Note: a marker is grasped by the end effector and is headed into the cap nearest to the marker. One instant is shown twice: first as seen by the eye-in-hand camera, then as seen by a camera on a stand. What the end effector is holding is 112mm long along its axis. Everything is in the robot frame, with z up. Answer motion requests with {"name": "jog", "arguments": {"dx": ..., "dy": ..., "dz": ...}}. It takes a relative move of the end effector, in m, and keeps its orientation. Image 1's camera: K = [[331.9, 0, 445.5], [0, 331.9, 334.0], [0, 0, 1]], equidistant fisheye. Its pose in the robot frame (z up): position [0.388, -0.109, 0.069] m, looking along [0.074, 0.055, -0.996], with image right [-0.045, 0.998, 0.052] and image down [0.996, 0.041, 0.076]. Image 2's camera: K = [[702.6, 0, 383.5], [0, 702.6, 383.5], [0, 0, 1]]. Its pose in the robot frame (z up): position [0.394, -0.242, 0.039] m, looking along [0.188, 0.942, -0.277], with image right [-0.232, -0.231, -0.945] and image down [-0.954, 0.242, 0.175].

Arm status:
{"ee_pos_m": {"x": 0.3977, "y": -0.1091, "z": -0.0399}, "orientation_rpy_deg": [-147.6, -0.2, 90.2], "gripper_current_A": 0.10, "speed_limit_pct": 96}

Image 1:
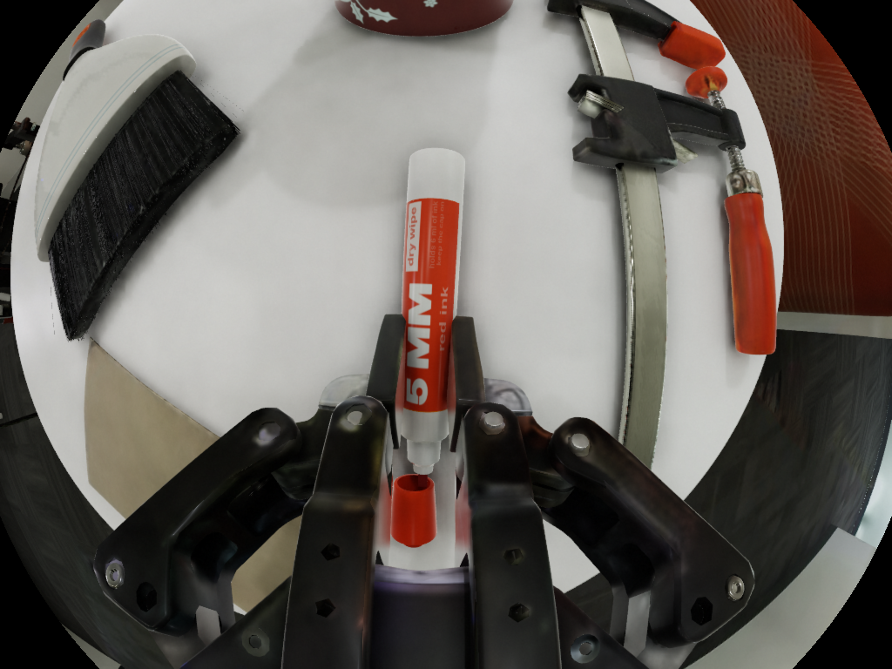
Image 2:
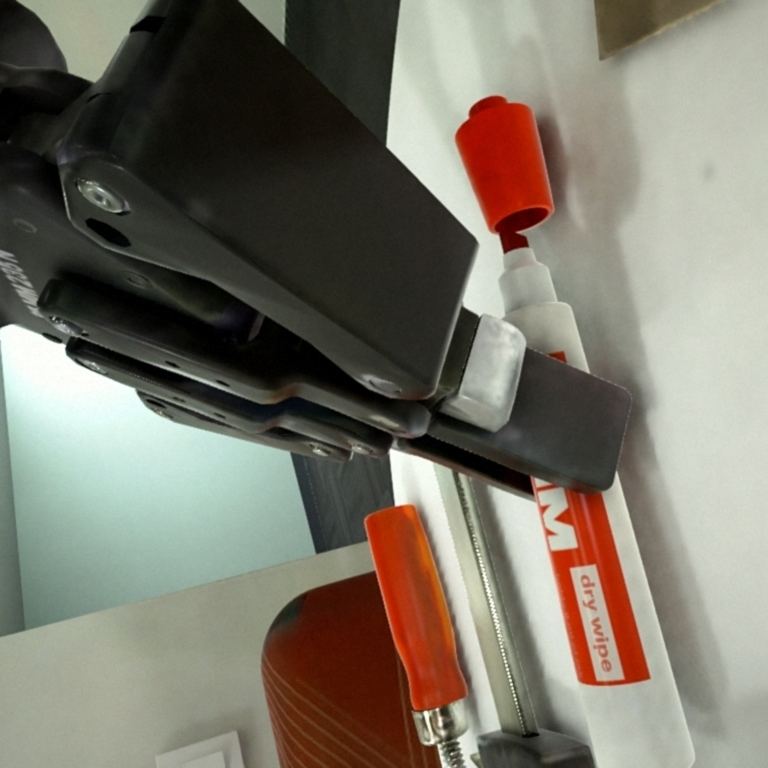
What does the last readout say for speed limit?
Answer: 96%

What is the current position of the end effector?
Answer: {"x": 0.3977, "y": -0.1091, "z": -0.0399}

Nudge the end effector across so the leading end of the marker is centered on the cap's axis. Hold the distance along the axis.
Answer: {"name": "jog", "arguments": {"dx": 0.0000, "dy": -0.0032, "dz": -0.0021}}
